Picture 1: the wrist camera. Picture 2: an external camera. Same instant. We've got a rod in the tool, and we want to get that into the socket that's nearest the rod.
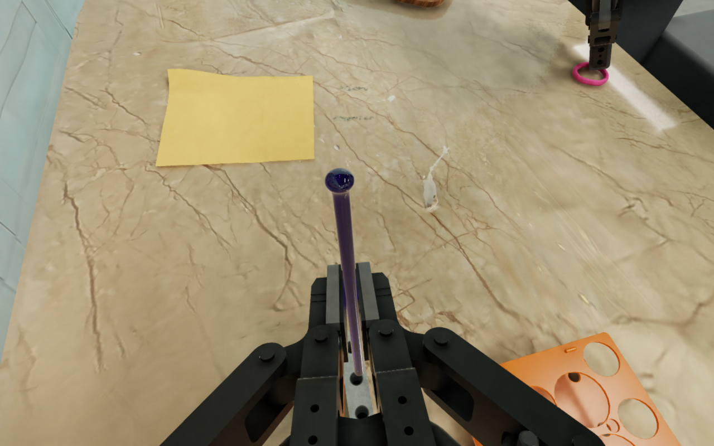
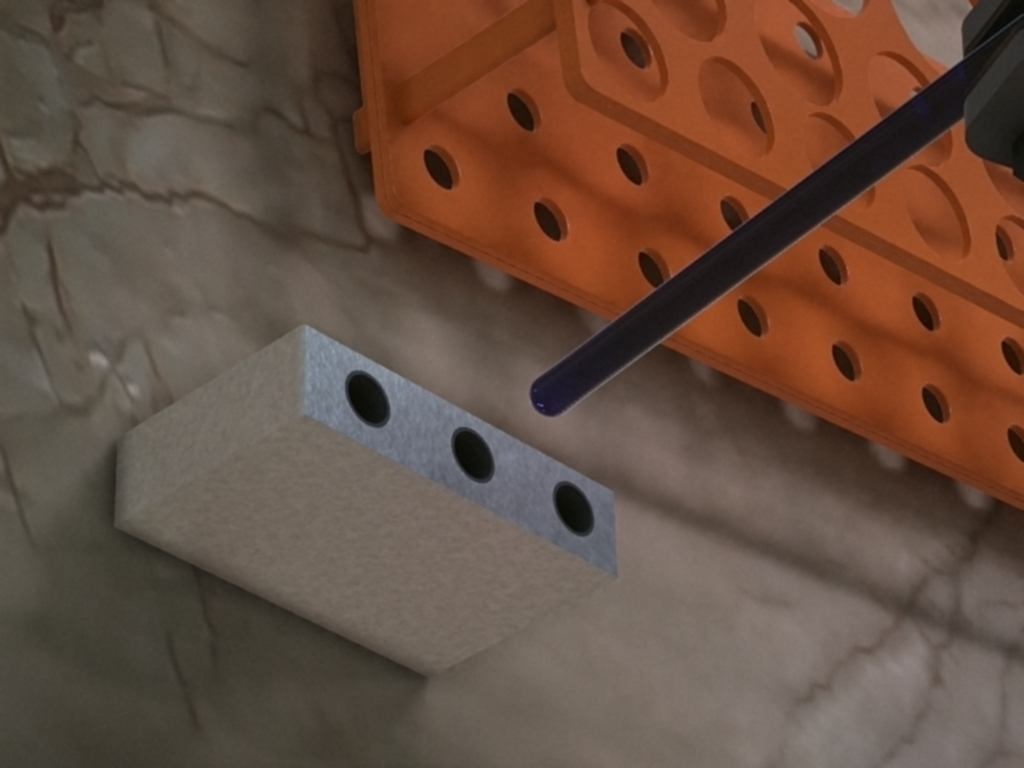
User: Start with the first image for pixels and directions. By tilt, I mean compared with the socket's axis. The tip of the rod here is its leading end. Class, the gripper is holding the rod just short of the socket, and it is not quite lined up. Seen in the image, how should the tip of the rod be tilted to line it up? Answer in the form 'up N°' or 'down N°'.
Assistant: up 8°

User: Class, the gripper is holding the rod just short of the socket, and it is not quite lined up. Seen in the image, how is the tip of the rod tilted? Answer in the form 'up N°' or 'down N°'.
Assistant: down 8°

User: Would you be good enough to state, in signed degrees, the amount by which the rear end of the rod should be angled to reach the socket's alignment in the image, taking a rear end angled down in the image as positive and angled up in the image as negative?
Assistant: +8°

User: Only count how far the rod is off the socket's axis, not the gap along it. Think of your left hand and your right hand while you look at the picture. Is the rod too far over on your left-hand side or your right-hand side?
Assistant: It's too far over on the right-hand side.

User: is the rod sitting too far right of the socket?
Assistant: yes
